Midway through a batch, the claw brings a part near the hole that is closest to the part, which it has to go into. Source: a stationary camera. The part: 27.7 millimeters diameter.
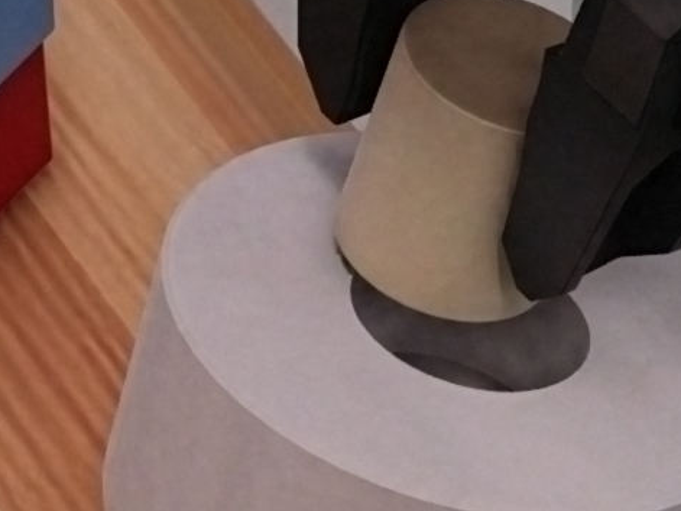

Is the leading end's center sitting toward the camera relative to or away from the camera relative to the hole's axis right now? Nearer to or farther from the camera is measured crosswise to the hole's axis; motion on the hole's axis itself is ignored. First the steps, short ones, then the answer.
Leading end at (440, 249), hole at (470, 314)
Gap along the axis ≈ 1.4 mm
Pushed straight in, it lands at (438, 258)
Its miss has a component of 43.8 px away from the camera
Scale that way ≈ 4.6 px/mm
Offset = 43.8 / 4.6 = 9.5 mm
Final answer: Away
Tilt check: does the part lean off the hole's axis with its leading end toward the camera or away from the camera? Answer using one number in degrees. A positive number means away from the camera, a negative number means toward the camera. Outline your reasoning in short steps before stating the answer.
Leading end at (440, 249)
20 mm back along its center line: (489, 123)
If it were straight, that would be at (482, 117)
The difference has a component of 3.6 px toward the camera
At about 4.46 px/mm, that's 3.6 / 4.46 = 0.8 mm
Its back end leans asin(0.8 / 20) = 2° that way, so its leading end points away from the camera
Final answer: +2
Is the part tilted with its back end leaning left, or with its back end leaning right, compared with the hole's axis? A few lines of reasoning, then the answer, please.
Leading end at (440, 249)
20 mm back along its center line: (489, 123)
If it were straight, that would be at (482, 117)
The difference has a component of 8.7 px right
At about 8.31 px/mm, that's 8.7 / 8.31 = 1.0 mm
Its back end leans asin(1.0 / 20) = 3° that way, so its leading end points left
Final answer: Right
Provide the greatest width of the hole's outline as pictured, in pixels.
248 px
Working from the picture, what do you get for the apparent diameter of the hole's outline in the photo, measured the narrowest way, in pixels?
140 px
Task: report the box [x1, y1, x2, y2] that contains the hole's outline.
[350, 239, 589, 392]
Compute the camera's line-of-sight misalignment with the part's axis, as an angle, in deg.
54 degrees
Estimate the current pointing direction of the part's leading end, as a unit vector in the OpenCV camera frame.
[-0.25, 0.72, 0.64]
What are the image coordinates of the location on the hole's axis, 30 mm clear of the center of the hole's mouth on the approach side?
(534, 113)
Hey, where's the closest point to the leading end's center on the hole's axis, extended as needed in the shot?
(473, 305)
